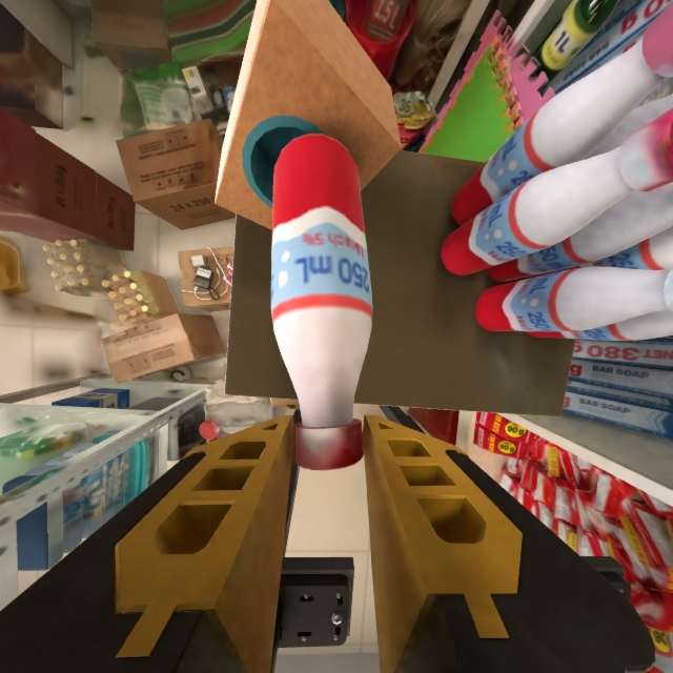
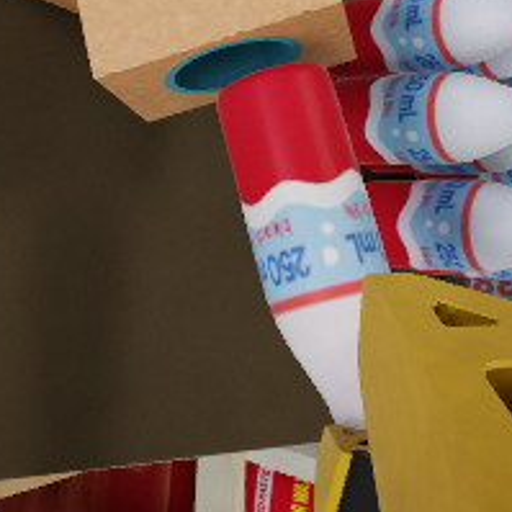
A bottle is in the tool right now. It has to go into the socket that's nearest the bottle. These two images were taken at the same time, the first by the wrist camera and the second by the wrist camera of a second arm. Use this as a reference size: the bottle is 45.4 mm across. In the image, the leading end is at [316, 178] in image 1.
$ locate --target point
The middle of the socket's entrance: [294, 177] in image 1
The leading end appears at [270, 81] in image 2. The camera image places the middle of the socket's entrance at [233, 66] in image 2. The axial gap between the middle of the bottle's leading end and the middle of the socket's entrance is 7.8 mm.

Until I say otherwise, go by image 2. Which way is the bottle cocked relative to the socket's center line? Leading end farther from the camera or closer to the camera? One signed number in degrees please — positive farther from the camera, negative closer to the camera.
-1
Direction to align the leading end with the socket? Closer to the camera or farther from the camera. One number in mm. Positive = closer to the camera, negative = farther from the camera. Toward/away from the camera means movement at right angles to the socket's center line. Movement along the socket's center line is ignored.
6.4
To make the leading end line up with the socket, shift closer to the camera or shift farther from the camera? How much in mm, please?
closer, 6.4 mm
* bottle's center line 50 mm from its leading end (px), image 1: [320, 257]
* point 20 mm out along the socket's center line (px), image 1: [294, 204]
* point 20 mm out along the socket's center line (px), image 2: [246, 114]
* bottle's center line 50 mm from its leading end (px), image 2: [306, 207]
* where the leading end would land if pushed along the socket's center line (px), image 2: [265, 63]
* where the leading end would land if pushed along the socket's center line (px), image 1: [316, 168]
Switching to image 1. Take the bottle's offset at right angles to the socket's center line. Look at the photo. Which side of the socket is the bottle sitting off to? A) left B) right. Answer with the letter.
B
